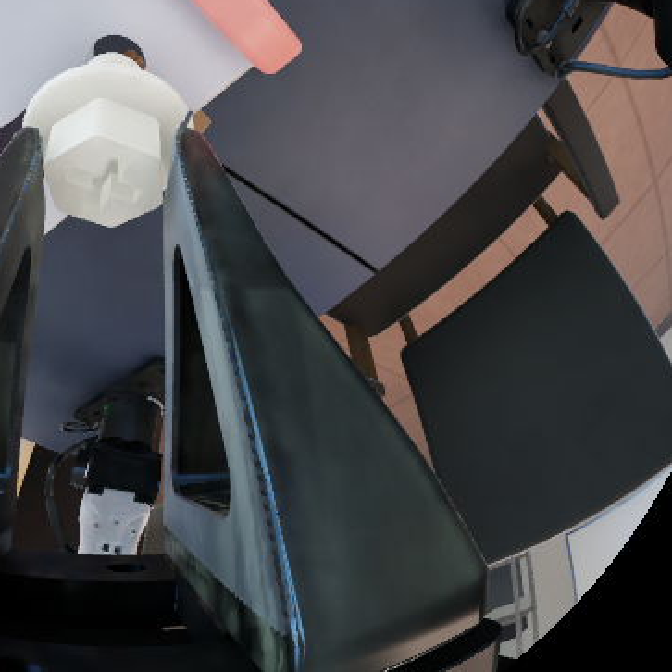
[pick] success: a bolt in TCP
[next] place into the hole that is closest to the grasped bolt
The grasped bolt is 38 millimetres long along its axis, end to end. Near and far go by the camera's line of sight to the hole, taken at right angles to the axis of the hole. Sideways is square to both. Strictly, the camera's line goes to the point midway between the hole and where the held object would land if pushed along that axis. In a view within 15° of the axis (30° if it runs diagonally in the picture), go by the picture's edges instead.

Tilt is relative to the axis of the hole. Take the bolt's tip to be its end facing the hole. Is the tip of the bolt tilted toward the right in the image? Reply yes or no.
no

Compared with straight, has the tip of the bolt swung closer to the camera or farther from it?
closer

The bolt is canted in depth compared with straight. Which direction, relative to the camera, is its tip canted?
Toward the camera
